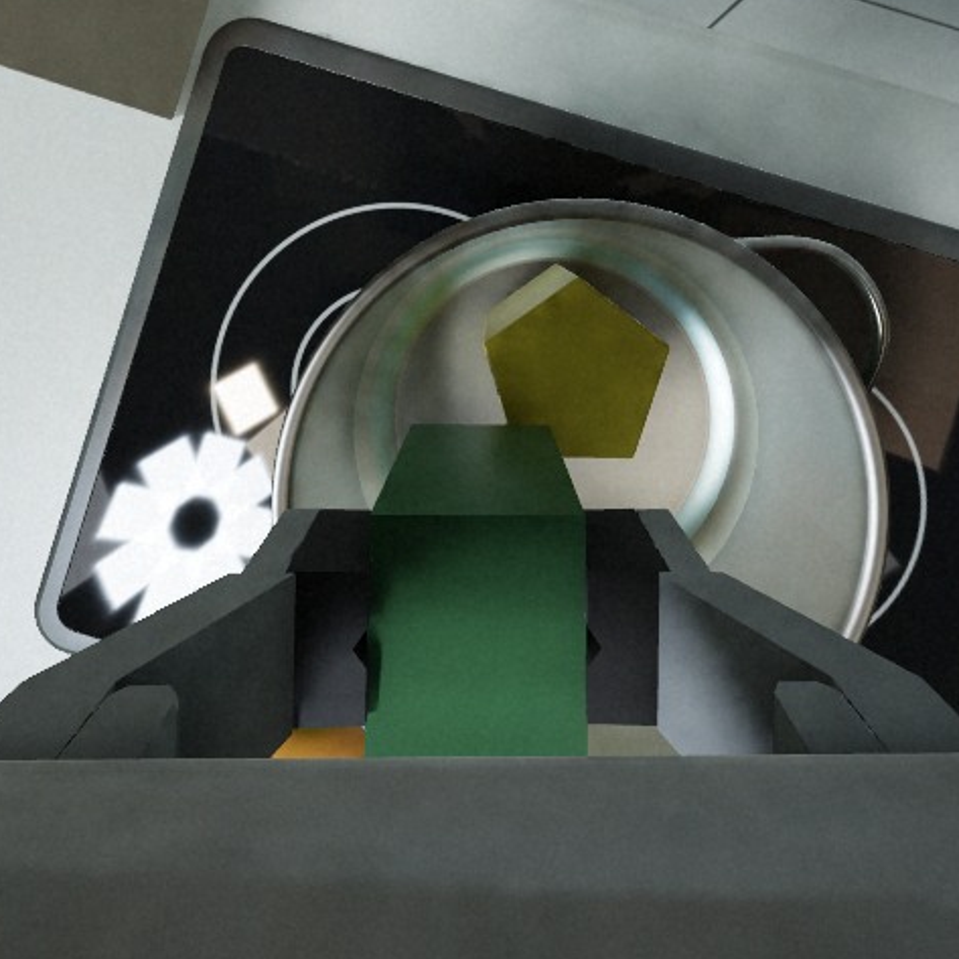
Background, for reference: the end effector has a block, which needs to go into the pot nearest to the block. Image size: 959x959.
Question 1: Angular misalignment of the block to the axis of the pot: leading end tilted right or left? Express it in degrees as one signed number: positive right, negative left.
-1
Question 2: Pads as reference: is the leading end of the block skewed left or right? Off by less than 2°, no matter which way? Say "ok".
ok
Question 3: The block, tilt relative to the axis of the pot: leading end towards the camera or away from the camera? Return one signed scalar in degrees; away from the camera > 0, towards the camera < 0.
4
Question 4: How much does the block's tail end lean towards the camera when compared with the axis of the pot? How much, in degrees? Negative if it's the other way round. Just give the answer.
4
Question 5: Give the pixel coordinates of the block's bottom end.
(480, 526)
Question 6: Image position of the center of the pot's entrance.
(580, 509)
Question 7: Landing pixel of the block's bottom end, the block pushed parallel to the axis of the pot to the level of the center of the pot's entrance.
(480, 515)
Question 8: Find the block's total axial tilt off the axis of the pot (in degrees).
4
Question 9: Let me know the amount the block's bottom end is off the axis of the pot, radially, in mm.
20
